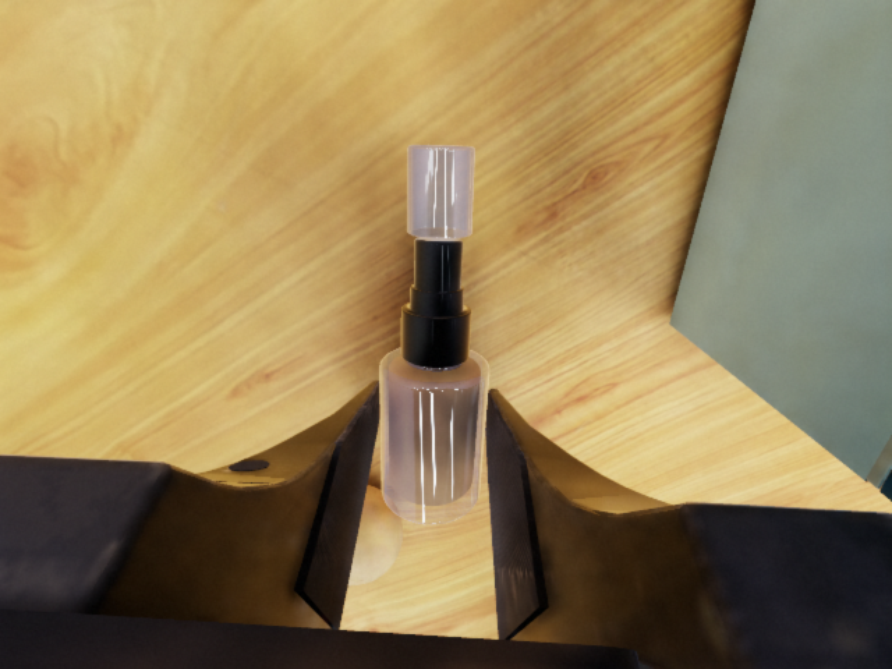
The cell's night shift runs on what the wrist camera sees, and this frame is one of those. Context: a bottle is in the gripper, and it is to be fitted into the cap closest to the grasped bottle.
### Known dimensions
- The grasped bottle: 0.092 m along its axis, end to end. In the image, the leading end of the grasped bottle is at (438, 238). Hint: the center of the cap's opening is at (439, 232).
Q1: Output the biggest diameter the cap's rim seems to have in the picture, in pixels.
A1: 58 px
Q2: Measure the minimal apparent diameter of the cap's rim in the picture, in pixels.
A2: 11 px
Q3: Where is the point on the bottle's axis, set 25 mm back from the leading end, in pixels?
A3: (436, 318)
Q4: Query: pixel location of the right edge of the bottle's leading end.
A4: (463, 239)
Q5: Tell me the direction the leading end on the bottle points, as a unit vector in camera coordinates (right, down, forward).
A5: [0.04, -0.94, -0.33]
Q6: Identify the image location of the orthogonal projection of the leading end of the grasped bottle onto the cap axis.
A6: (439, 237)
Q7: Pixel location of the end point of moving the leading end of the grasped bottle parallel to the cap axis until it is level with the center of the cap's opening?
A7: (439, 233)
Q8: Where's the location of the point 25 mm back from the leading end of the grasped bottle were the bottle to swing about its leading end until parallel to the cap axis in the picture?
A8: (437, 315)
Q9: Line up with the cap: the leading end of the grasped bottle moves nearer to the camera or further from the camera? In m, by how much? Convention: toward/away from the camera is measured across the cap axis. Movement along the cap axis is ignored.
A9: Unclear from this view: somewhere between 0.0000 m and 0.0100 m further. A closer look or another angle would help.
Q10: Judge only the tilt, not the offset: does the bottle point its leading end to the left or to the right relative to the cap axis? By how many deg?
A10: Right, 1°
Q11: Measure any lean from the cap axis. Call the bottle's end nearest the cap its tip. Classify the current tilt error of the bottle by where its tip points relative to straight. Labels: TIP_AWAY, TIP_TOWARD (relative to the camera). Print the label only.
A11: TIP_AWAY
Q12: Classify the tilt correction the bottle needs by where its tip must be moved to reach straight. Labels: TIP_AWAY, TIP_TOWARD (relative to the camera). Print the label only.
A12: TIP_TOWARD
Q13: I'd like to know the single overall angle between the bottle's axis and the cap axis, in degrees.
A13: 5°
